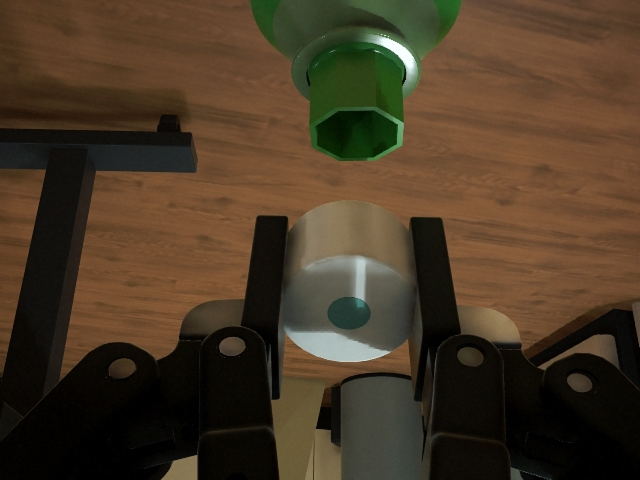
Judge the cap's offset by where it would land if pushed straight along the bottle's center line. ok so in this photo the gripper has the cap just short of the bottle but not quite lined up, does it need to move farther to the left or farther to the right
farther to the right
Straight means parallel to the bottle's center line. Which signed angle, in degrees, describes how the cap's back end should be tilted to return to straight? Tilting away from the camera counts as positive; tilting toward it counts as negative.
+26.3°
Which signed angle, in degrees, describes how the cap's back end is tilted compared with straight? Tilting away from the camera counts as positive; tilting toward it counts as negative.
-26.3°
